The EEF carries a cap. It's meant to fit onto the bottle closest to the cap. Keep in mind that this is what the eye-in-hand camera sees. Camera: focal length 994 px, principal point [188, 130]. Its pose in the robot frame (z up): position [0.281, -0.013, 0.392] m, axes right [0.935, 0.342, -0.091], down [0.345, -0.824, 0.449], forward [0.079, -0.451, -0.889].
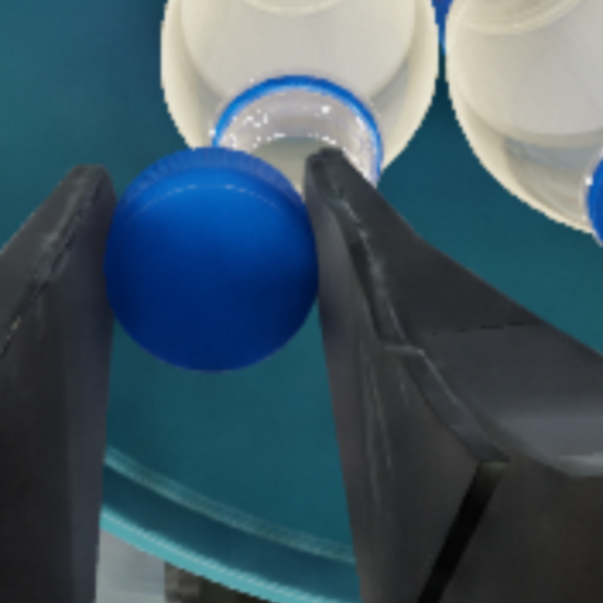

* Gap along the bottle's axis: 21.3 mm
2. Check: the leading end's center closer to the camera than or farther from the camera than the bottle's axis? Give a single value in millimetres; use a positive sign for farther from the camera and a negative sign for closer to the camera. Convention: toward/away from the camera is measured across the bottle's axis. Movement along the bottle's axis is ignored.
-2.8
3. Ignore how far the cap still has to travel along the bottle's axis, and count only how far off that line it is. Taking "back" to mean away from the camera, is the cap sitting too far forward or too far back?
too far forward
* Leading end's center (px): [211, 245]
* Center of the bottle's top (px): [296, 194]
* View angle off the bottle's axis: 30 degrees
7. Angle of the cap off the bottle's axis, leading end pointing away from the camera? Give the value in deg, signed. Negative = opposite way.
14
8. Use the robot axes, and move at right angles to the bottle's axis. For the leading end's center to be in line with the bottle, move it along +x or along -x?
+x
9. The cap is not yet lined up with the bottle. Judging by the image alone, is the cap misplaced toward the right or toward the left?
Toward the left
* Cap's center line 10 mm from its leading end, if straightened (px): [206, 285]
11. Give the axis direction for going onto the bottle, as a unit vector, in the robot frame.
[0.00, 0.00, -1.00]
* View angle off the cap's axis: 19 degrees
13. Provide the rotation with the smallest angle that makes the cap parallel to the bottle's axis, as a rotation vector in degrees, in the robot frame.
[15, 1, 0]
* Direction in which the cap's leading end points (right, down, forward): [0.02, -0.22, 0.98]
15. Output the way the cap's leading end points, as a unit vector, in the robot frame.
[0.02, -0.25, -0.97]
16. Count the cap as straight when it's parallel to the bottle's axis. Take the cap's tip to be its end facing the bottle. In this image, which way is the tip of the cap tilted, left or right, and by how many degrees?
Left, 4 degrees
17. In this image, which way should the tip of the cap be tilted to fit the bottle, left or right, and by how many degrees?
Right, 4 degrees
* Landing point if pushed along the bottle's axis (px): [220, 175]
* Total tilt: 15 degrees
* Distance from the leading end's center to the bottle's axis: 13.2 mm
